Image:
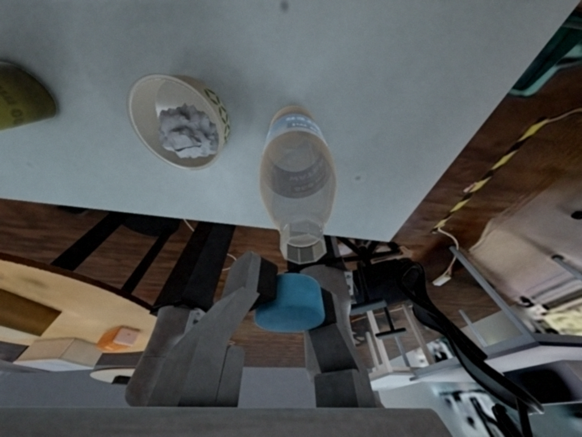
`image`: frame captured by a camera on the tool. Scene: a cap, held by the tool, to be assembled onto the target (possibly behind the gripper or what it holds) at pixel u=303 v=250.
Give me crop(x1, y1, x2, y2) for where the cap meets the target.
crop(230, 210, 360, 340)
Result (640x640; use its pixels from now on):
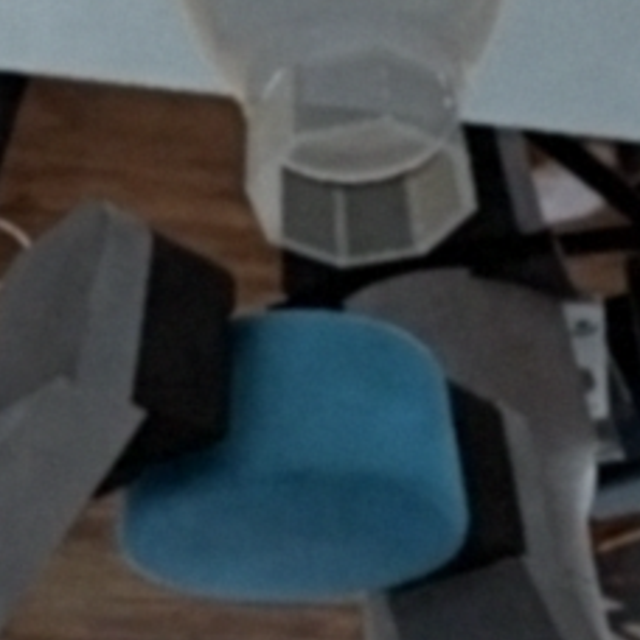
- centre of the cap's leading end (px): [290, 388]
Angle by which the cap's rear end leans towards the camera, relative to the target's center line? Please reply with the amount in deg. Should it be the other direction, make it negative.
-1
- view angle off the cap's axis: 63°
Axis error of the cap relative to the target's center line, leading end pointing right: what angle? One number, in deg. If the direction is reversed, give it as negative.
-1
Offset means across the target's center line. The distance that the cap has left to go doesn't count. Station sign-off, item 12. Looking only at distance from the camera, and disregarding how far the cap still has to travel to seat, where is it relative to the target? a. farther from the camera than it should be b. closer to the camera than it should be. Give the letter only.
a
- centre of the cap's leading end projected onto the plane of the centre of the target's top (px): [289, 245]
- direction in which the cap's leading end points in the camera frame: [-0.03, -0.67, 0.75]
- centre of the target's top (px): [362, 198]
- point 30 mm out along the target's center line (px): [387, 479]
